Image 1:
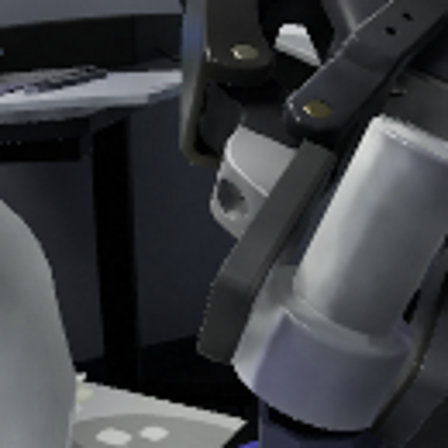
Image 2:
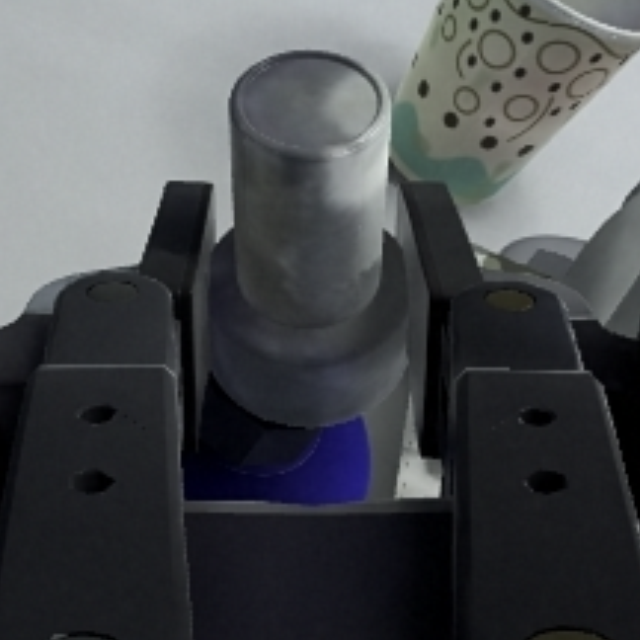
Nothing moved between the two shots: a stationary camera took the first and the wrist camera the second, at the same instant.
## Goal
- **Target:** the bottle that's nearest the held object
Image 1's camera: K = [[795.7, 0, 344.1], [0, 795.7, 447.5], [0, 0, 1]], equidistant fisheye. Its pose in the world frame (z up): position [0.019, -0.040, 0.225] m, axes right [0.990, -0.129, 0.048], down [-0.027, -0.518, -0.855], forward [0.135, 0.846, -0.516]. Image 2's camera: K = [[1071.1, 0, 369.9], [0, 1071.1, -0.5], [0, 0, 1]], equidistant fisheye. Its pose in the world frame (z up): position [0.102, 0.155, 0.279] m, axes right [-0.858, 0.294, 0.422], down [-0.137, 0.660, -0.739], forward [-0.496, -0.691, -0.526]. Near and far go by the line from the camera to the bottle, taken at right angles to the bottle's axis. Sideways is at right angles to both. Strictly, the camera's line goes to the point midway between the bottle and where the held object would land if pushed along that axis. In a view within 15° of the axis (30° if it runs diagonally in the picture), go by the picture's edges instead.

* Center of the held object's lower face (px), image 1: (306, 378)
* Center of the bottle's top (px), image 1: (319, 408)
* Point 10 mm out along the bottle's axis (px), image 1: (321, 358)
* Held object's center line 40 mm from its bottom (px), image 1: (410, 176)
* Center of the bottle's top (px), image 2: (276, 363)
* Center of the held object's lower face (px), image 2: (307, 342)
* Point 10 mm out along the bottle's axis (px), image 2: (302, 326)
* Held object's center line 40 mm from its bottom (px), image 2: (309, 138)
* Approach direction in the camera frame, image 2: [-0.42, 0.74, 0.53]
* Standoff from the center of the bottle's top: 6.0 mm
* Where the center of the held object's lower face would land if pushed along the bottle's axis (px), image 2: (292, 364)
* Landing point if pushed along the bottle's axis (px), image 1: (305, 408)

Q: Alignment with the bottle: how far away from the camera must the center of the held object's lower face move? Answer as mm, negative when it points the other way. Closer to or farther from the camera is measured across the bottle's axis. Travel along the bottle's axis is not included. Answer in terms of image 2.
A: -1.6

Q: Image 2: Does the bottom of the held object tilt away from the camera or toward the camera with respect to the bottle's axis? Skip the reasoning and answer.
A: Away

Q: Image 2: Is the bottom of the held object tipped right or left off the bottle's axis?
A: Right

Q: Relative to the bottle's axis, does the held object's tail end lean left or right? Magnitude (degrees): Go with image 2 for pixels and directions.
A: Left, 20 degrees
